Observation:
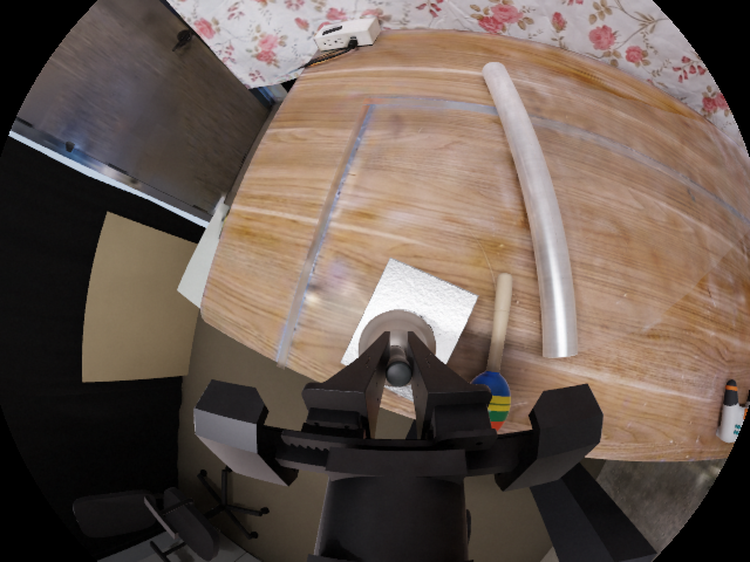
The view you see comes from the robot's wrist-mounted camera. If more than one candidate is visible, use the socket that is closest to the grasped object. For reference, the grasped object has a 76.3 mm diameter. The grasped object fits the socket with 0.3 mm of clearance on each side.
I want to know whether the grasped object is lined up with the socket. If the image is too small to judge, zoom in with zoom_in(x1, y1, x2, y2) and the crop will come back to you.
zoom_in(260, 190, 500, 430)
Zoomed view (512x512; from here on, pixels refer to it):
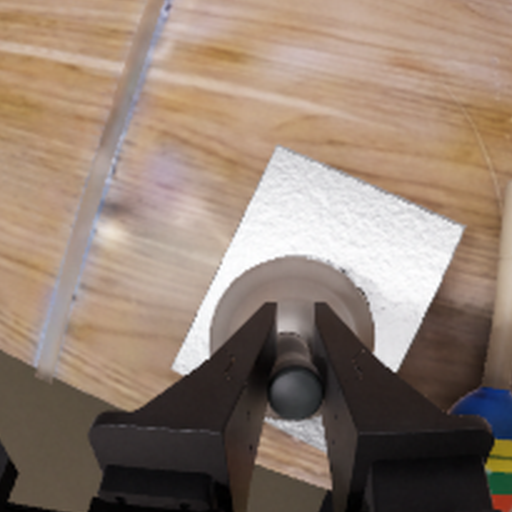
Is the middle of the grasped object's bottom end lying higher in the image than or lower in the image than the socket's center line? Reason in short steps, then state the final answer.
Leading end at (291, 339), socket at (297, 328)
Gap along the axis ≈ 32.6 mm
Pushed straight in, it lands at (304, 334)
Its miss has a component of 5.6 px down in the image
Scale that way ≈ 1.95 px/mm
Offset = 5.6 / 1.95 = 2.9 mm
=> lower
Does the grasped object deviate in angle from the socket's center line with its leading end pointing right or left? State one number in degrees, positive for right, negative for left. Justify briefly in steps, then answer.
Leading end at (291, 339)
50 mm back along its center line: (292, 353)
If it were straight, that would be at (265, 350)
The difference has a component of 26.4 px right
At about 2.65 px/mm, that's 26.4 / 2.65 = 10.0 mm
Its back end leans asin(10.0 / 50) = 12° that way, so its leading end points left
=> -12
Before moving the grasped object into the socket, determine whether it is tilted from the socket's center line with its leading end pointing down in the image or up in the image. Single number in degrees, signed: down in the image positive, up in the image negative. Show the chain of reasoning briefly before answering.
Leading end at (291, 339)
50 mm back along its center line: (292, 353)
If it were straight, that would be at (265, 350)
The difference has a component of 2.7 px down in the image
At about 2.67 px/mm, that's 2.7 / 2.67 = 1.0 mm
Its back end leans asin(1.0 / 50) = 1° that way, so its leading end points up in the image
=> -1
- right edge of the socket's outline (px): (373, 328)
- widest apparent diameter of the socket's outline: 149 px
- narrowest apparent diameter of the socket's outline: 147 px
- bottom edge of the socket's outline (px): (297, 402)
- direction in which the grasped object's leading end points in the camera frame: [0.08, 0.15, 0.99]
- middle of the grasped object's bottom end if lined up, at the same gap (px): (284, 333)
